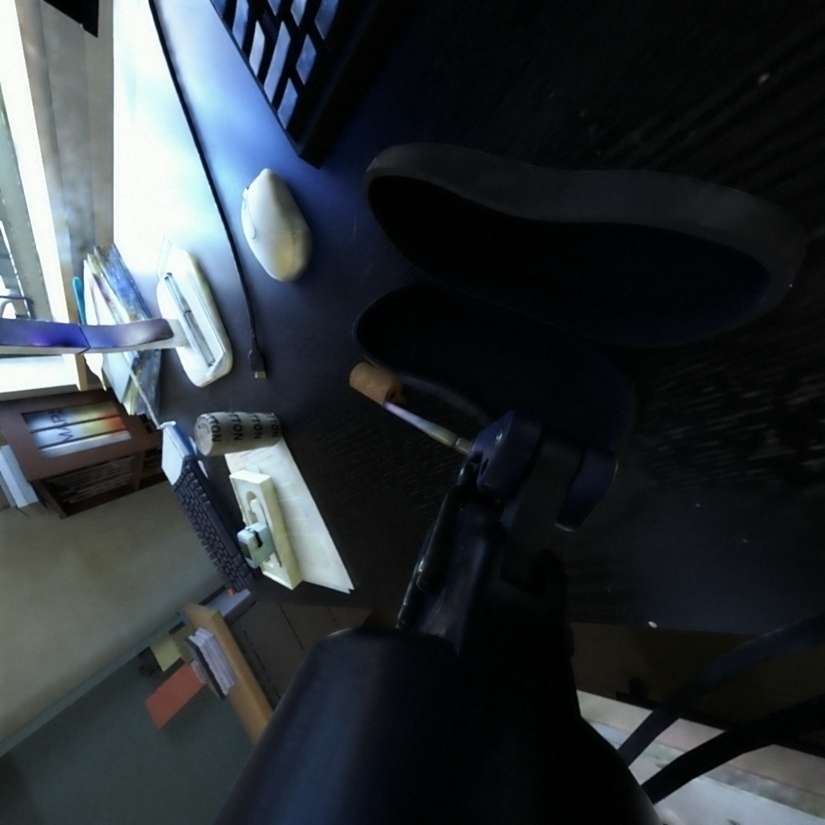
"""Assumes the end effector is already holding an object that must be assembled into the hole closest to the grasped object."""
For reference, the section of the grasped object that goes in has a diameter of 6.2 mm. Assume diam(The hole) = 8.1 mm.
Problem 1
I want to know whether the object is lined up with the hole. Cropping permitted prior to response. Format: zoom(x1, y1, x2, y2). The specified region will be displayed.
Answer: zoom(360, 360, 460, 460)
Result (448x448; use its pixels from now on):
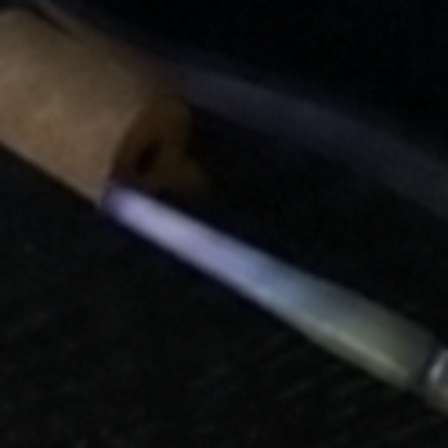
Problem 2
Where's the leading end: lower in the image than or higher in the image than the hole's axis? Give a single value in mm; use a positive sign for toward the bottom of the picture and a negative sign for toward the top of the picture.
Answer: 9.5
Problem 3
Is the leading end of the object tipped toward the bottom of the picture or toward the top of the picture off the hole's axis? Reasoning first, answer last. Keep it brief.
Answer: Leading end at [108, 197]
50 mm back along its center line: [368, 335]
If it were straight, that would be at [356, 350]
The difference has a component of 18.1 px toward the top of the picture
At about 6.47 px/mm, that's 18.1 / 6.47 = 2.8 mm
Its tail end leans asin(2.8 / 50) = 3° that way, so its leading end points toward the bottom of the picture
Final answer: down
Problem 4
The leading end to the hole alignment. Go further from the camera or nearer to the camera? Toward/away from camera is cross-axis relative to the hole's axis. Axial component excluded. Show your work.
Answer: Leading end at [108, 197], hole at [149, 156]
Gap along the axis ≈ 1.2 mm
Pushed straight in, it lands at [103, 193]
Its miss has a component of 20.0 px nearer to the camera
Scale that way ≈ 2.67 px/mm
Offset = 20.0 / 2.67 = 7.5 mm
Final answer: further
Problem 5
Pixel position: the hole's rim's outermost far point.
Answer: [157, 162]
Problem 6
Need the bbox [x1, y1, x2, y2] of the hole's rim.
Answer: [134, 136, 163, 177]
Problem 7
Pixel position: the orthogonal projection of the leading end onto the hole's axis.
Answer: [154, 159]
